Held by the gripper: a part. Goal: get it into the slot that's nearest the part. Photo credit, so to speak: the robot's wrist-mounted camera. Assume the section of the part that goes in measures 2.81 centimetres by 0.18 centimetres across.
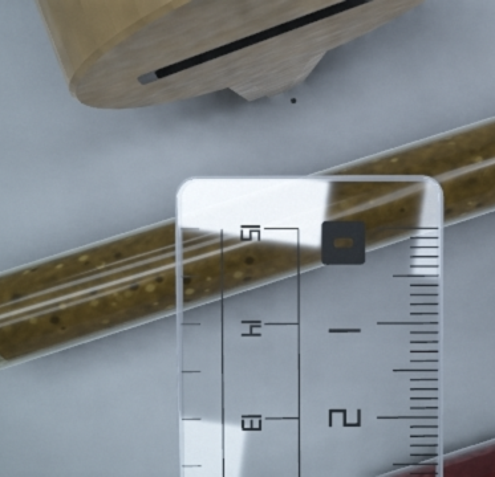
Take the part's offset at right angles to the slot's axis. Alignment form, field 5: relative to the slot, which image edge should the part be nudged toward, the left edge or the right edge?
Right edge
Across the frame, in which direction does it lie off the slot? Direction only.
left
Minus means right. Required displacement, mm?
-3 mm
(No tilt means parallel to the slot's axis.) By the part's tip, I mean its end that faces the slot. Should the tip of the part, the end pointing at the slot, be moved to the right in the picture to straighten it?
No
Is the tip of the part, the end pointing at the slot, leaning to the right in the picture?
Yes
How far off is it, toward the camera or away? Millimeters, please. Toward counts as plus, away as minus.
+8 mm
